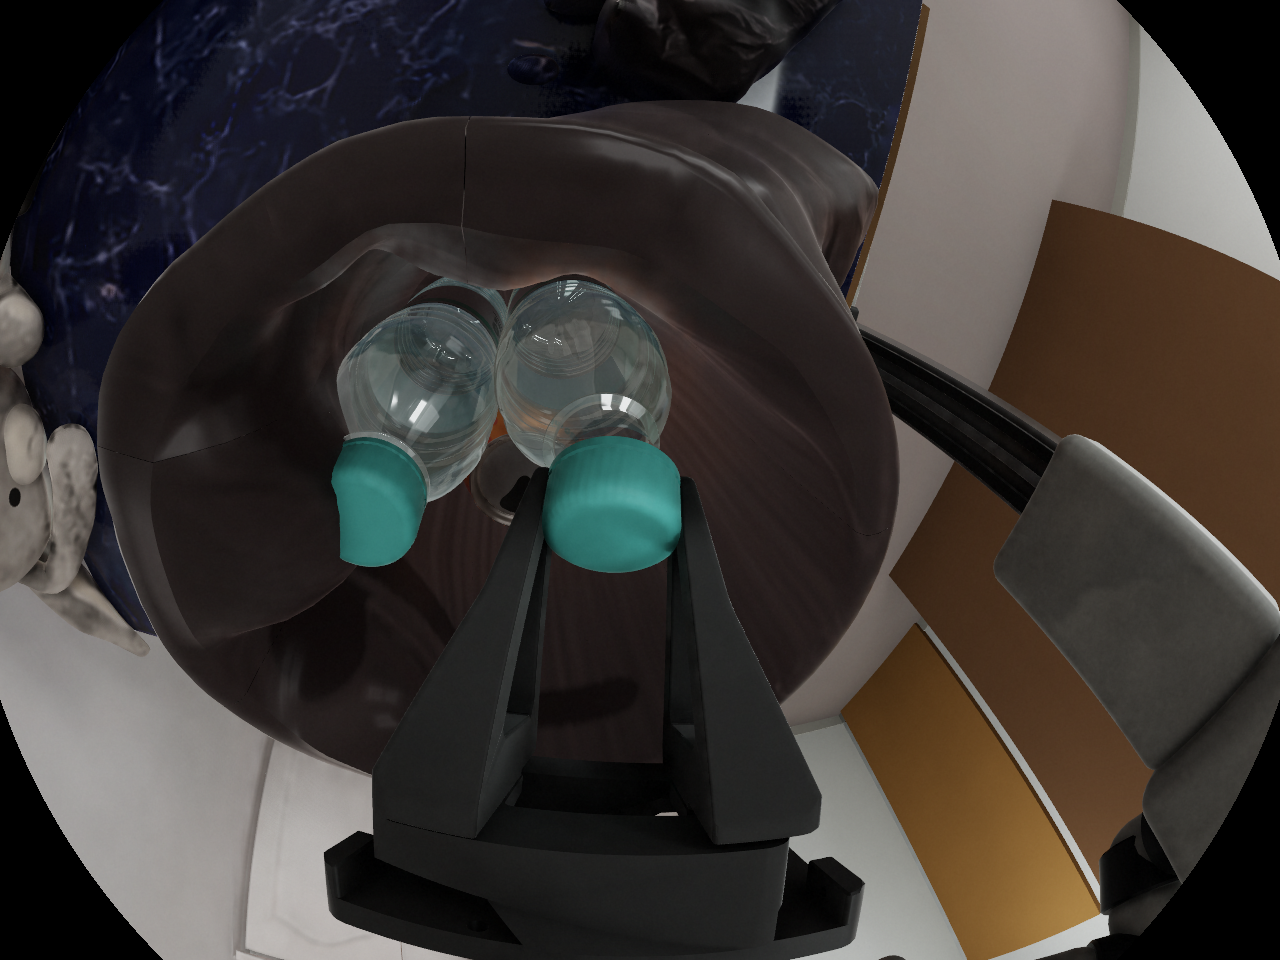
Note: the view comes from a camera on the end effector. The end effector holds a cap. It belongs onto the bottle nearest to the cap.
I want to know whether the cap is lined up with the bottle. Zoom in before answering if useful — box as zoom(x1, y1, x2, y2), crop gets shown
zoom(440, 340, 720, 620)
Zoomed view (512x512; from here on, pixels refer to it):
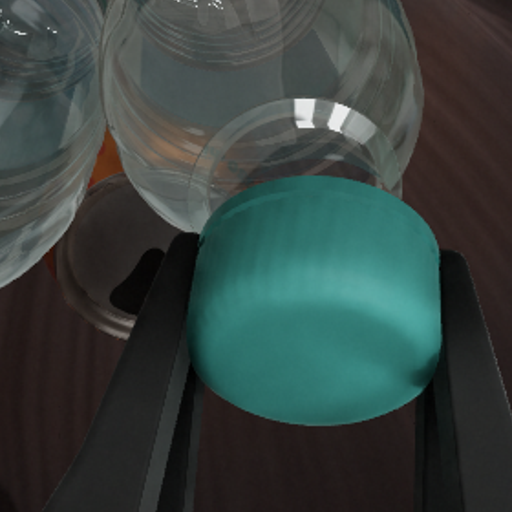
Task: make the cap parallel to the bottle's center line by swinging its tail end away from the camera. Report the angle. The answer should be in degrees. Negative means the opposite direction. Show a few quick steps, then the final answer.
Leading end at x=318, y=261
10 mm back along its center line: x=314, y=323
If it were straight, that would be at x=332, y=306
The difference has a component of 14.4 px away from the camera
At about 6.52 px/mm, that's 14.4 / 6.52 = 2.2 mm
Its tail end leans asin(2.2 / 10) = 13° that way, so its leading end points towards the camera
=> -13
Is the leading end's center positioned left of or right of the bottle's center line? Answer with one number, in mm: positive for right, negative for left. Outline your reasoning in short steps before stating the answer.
Leading end at x=318, y=261, bottle at x=297, y=201
Gap along the axis ≈ 17.1 mm
Pushed straight on, it lands at x=298, y=198
Its miss has a component of 1.7 px right
Scale that way ≈ 6.83 px/mm
Offset = 1.7 / 6.83 = 0.2 mm
=> 0.2
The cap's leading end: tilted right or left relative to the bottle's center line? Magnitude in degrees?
16° right
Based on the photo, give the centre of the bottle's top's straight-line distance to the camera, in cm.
12.5 cm
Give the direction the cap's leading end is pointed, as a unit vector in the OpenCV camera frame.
[0.01, -0.76, 0.65]
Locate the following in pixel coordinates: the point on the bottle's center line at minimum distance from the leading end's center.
x=317, y=264
